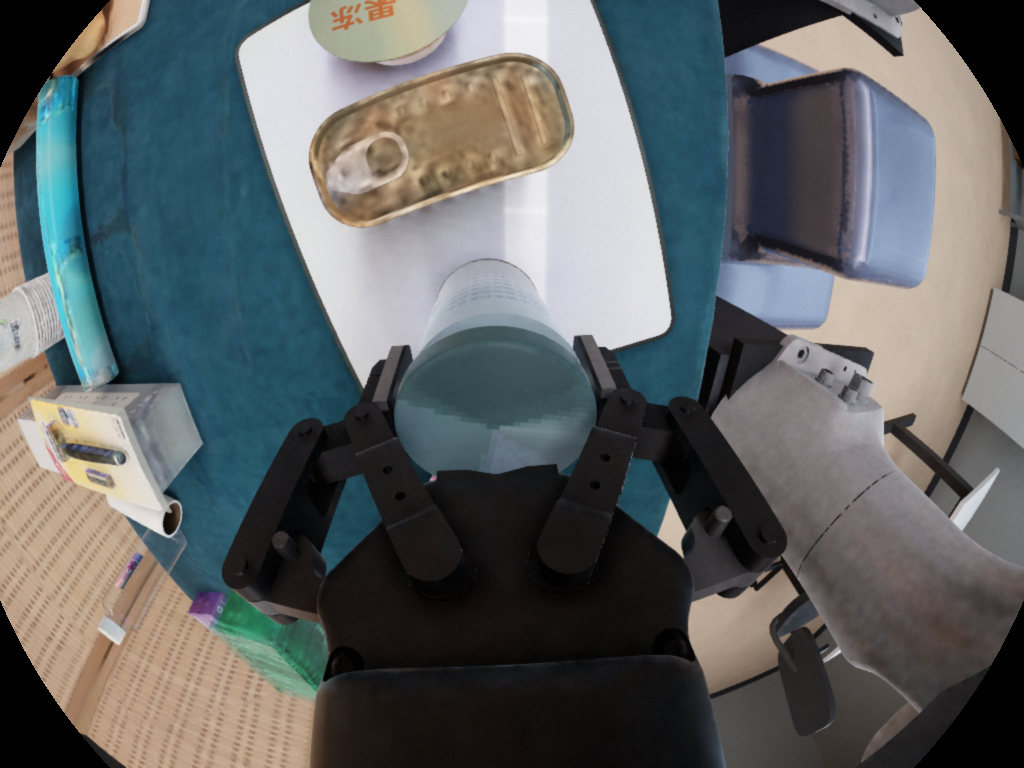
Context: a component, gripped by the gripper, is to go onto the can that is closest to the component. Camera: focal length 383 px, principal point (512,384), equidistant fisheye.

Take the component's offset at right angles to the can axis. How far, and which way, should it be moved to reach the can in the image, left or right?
1 mm right

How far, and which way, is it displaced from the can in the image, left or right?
1 mm left

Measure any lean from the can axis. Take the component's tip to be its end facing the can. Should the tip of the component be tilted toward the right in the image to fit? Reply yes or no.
no

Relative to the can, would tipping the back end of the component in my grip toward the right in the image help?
Yes

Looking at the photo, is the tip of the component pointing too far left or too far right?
It's pointing too far right.

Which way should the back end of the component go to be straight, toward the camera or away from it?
Toward the camera, by 11°.

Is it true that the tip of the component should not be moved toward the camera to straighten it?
Yes
